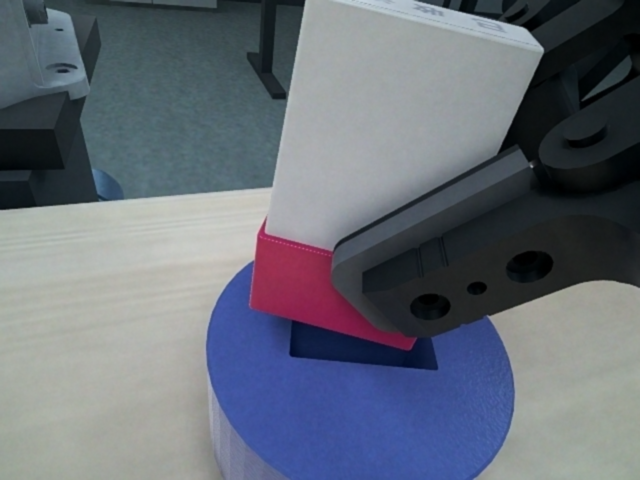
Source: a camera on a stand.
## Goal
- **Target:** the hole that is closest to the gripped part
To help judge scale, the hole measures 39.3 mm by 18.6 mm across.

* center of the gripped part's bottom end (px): (334, 302)
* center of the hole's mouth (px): (362, 334)
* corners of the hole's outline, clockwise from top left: (293, 301), (426, 314), (439, 370), (289, 356)
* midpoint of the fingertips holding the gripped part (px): (386, 239)
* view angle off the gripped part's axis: 43°
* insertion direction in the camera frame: [-0.14, 0.75, 0.64]
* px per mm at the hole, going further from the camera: 2.9
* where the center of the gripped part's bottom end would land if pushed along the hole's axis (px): (325, 338)
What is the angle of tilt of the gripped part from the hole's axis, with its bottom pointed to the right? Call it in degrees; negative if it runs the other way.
-2
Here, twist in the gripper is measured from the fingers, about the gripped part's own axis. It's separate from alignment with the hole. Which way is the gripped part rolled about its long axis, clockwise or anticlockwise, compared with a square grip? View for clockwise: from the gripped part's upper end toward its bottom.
clockwise
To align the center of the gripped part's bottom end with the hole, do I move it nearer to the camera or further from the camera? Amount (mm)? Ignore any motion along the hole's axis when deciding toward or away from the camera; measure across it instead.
further, 5 mm
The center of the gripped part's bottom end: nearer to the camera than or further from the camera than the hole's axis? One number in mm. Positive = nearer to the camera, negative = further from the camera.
5
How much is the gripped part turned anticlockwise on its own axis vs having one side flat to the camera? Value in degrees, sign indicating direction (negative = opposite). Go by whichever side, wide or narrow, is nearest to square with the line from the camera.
4
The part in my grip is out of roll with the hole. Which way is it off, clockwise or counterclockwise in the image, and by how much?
Clockwise, by 10°.
